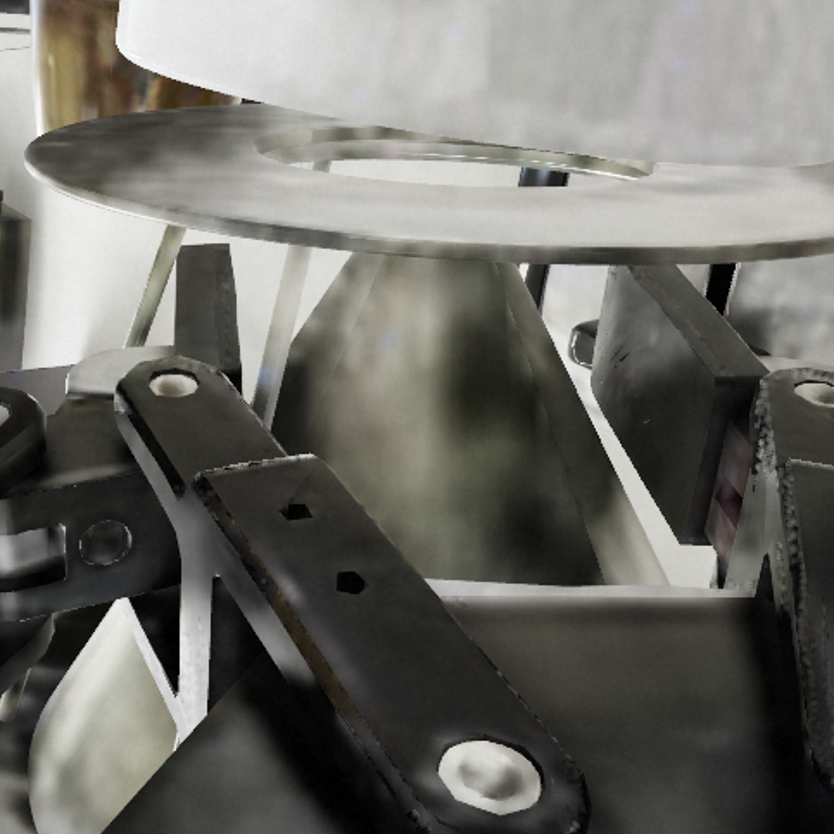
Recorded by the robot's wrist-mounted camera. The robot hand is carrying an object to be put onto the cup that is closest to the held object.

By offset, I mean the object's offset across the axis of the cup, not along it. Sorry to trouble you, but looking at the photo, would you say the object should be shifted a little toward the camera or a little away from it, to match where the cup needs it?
toward
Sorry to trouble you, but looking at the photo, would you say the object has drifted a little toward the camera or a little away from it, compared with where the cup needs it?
away
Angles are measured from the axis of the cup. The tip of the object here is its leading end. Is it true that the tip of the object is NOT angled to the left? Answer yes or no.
no
